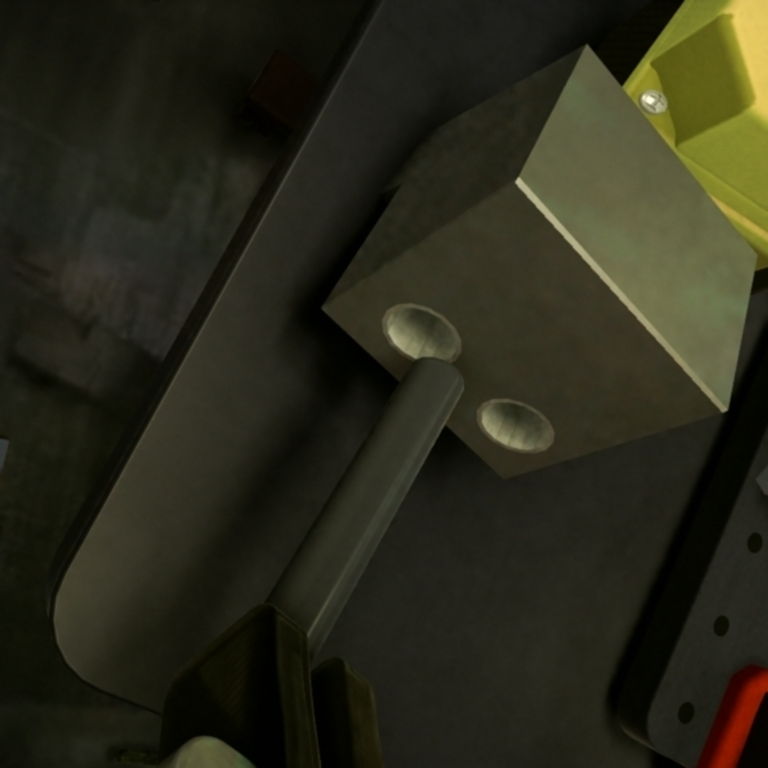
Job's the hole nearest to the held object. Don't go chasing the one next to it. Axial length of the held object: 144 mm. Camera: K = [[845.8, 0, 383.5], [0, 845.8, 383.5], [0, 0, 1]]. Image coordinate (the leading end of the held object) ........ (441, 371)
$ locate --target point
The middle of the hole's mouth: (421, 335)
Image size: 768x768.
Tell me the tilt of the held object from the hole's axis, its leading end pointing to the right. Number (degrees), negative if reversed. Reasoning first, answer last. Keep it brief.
Leading end at (441, 371)
50 mm back along its center line: (312, 595)
If it were straight, that would be at (331, 595)
The difference has a component of 16.5 px to the left
At about 6.36 px/mm, that's 16.5 / 6.36 = 2.6 mm
Its back end leans asin(2.6 / 50) = 3° that way, so its leading end points to the right
Answer: 3
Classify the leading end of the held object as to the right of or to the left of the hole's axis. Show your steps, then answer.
Leading end at (441, 371), hole at (421, 335)
Gap along the axis ≈ 5.9 mm
Pushed straight in, it lands at (451, 350)
Its miss has a component of 33.5 px to the right
Scale that way ≈ 5.13 px/mm
Offset = 33.5 / 5.13 = 6.5 mm
Answer: Right
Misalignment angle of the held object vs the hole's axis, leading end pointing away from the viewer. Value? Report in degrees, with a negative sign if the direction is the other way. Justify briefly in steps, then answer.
Leading end at (441, 371)
50 mm back along its center line: (312, 595)
If it were straight, that would be at (331, 595)
The difference has a component of 10.5 px away from the viewer
At about 2.51 px/mm, that's 10.5 / 2.51 = 4.2 mm
Its back end leans asin(4.2 / 50) = 5° that way, so its leading end points toward the viewer
Answer: -5
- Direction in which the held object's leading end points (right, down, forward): [0.45, -0.72, 0.53]
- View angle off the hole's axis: 49 degrees
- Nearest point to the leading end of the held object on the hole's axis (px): (410, 356)
